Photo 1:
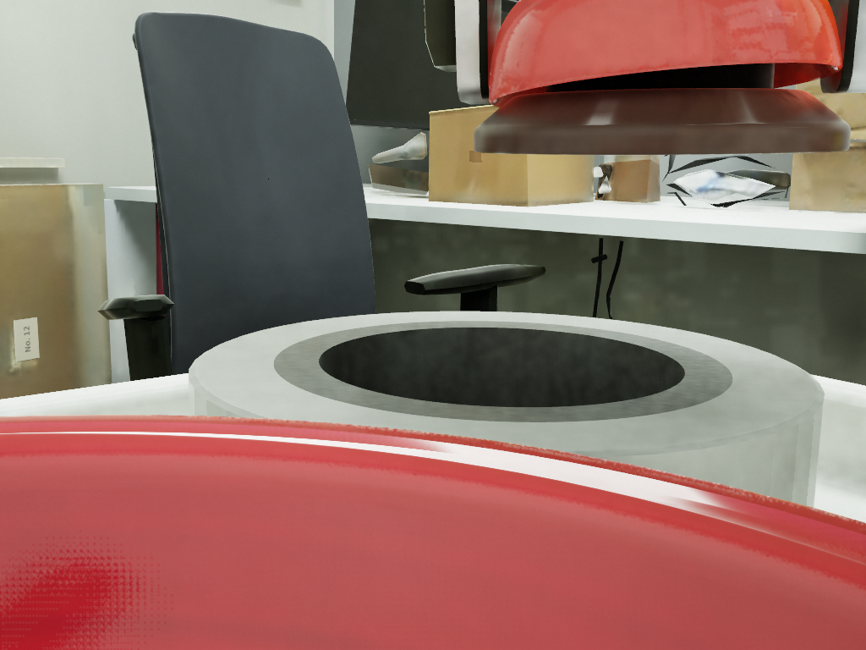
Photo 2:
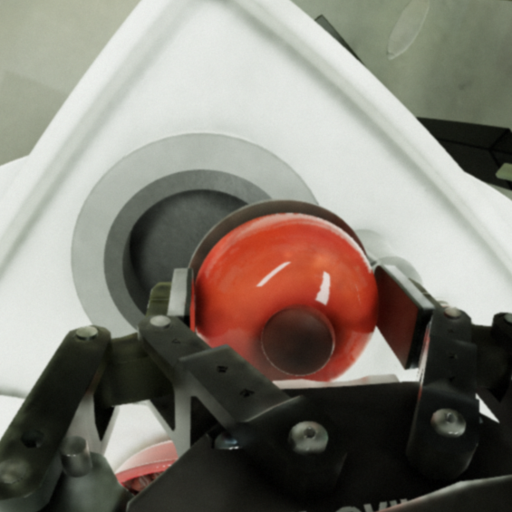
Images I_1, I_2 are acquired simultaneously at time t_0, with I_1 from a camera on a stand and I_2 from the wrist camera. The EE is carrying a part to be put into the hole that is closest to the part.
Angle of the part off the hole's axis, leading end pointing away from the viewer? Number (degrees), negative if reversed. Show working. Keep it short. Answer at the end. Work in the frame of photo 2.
If it were straight, the part would be seen about 25° from end-on
It's seen about 26° from end-on
Its rear end leans 26 - 25 = 1° away from the viewer, so its leading end points toward the viewer
=> -1
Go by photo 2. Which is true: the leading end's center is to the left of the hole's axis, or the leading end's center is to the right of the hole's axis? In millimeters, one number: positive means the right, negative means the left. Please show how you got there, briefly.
Leading end at (279, 289), hole at (201, 267)
Gap along the axis ≈ 43.4 mm
Pushed straight in, it lands at (262, 254)
Its miss has a component of 62.9 px to the right
Scale that way ≈ 2.12 px/mm
Offset = 62.9 / 2.12 = 29.7 mm
=> 29.7
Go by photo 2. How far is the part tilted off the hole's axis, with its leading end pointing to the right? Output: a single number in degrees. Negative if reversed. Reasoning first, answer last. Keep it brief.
Leading end at (279, 289)
30 mm back along its center line: (293, 327)
If it were straight, that would be at (295, 325)
The difference has a component of 2.5 px to the left
At about 3.06 px/mm, that's 2.5 / 3.06 = 0.8 mm
Its rear end leans asin(0.8 / 30) = 2° that way, so its leading end points to the right
=> 2
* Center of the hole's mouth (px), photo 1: (499, 359)
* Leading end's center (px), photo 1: (653, 150)
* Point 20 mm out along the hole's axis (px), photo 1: (502, 264)
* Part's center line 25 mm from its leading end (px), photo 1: (658, 20)
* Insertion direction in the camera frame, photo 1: [-0.02, 0.98, 0.18]
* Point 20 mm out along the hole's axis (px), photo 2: (202, 283)
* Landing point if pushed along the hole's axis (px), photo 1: (641, 361)
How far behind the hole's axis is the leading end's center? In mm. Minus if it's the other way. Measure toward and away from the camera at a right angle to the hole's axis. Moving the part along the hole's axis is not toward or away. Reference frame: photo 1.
5.0
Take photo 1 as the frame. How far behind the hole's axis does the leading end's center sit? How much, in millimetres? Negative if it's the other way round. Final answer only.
5.0
